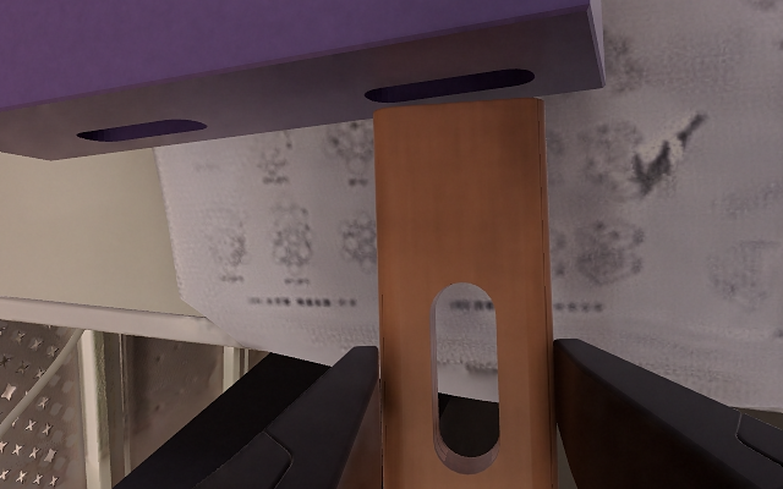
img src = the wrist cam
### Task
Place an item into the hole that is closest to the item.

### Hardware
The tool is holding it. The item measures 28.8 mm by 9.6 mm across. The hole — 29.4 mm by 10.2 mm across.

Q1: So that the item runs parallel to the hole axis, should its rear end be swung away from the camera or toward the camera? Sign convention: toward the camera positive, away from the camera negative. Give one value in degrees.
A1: 0
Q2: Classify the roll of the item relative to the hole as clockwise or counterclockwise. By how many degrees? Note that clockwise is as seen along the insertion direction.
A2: clockwise, 11°
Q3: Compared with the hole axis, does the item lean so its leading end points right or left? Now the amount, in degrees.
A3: right, 1°
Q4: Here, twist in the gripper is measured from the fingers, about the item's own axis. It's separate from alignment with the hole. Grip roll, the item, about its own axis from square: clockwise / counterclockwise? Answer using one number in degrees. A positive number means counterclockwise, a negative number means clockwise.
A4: 11
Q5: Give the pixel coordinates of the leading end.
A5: (457, 109)
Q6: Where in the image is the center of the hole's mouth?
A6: (447, 87)
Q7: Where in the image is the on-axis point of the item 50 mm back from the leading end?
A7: (467, 406)
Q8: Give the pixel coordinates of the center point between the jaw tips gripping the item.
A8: (454, 373)
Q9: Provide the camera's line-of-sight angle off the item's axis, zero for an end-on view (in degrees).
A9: 77°
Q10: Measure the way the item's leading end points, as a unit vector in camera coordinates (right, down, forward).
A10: [-0.03, -1.00, 0.04]
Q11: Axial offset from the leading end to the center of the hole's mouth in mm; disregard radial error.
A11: 4 mm
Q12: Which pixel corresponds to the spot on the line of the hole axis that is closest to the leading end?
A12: (448, 110)
